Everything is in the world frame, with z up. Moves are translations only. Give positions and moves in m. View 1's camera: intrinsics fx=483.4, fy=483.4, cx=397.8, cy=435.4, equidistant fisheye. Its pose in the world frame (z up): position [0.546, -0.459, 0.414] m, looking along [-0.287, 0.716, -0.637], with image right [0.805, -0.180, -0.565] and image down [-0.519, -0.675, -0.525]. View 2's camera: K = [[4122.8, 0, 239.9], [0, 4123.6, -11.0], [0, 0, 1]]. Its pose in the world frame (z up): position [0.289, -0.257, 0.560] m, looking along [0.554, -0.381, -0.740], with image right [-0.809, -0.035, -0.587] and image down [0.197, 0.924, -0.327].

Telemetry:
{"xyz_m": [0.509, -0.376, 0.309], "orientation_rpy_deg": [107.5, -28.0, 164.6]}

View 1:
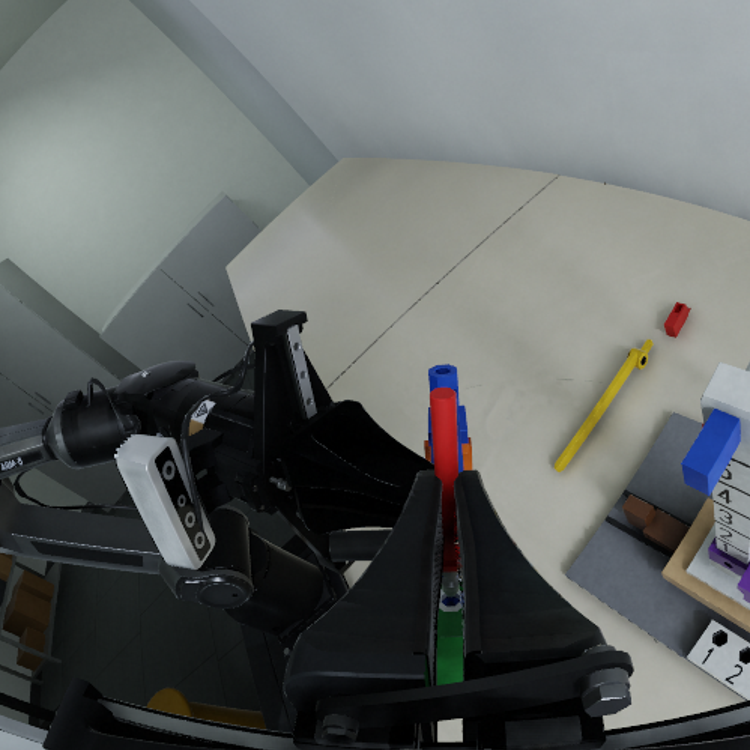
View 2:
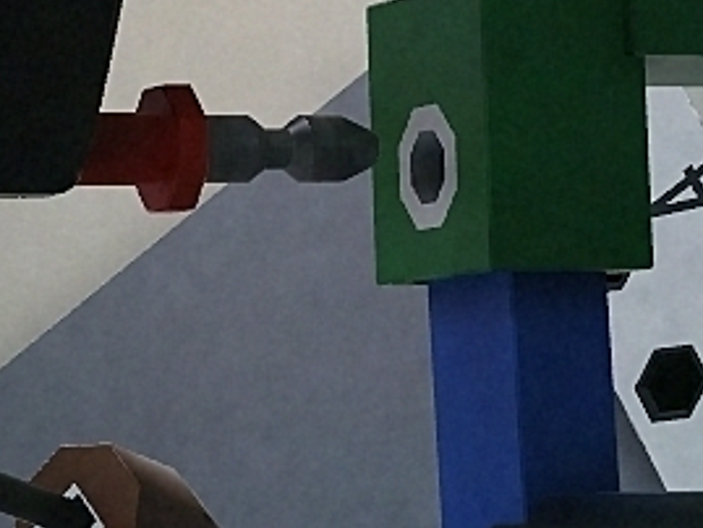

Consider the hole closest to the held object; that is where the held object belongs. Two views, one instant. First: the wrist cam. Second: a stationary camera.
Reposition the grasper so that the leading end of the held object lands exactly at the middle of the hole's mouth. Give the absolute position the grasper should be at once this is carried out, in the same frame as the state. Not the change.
[0.506, -0.375, 0.304]
